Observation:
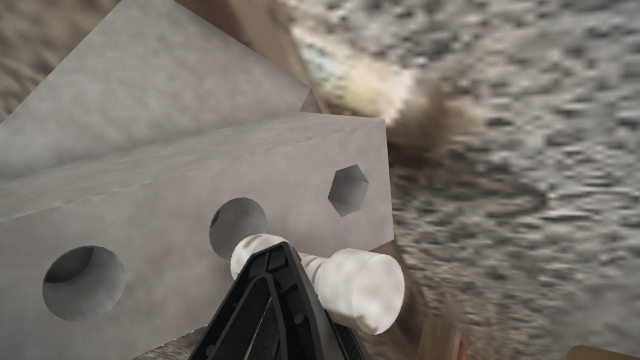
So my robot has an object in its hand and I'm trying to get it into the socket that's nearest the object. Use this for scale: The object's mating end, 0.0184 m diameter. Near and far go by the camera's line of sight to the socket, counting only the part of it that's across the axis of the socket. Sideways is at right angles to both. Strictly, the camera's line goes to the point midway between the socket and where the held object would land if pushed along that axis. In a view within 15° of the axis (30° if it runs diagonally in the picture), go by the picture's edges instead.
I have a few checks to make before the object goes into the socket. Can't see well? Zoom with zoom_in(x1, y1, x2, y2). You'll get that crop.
zoom_in(160, 100, 420, 360)
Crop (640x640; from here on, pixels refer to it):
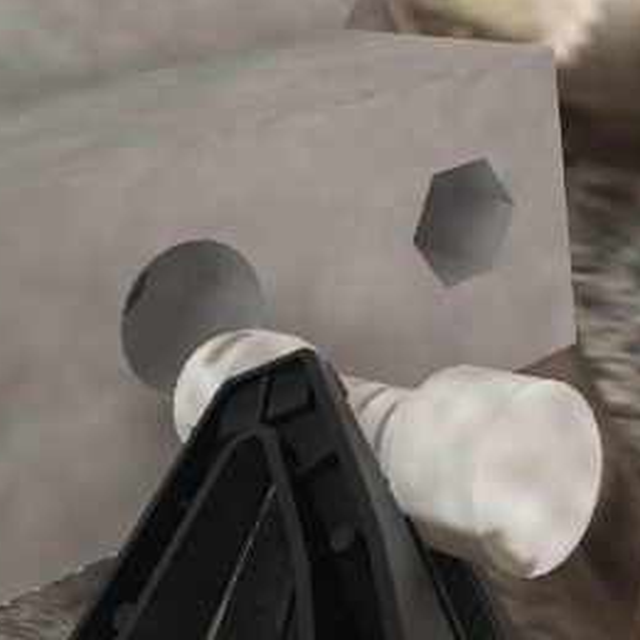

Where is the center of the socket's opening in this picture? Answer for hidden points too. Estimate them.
(195, 318)

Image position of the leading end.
(228, 398)

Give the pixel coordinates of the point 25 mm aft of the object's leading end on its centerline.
(357, 431)

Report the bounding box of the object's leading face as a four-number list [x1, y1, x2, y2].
[171, 332, 281, 465]

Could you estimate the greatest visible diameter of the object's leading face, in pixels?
136

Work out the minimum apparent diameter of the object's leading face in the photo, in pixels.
107

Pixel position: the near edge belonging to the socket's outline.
(132, 285)

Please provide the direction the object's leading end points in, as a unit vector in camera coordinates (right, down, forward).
[-0.68, -0.03, 0.73]

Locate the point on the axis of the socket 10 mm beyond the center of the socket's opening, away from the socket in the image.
(236, 337)

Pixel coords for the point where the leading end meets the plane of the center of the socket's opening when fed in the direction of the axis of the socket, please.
(217, 392)

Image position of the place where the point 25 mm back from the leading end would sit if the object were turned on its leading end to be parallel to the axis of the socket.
(342, 460)

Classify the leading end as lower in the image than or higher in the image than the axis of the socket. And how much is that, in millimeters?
7.0 mm lower

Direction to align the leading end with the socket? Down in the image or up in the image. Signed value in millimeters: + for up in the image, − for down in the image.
7.0

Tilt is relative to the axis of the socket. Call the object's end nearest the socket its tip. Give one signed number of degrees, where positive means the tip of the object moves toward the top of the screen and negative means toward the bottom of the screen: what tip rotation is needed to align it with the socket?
8

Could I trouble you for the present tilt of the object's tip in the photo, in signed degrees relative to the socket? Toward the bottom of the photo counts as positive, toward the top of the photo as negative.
+8°

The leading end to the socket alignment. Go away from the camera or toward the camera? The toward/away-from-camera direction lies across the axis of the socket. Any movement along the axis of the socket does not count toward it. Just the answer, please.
Toward

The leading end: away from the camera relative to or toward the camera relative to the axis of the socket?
Away
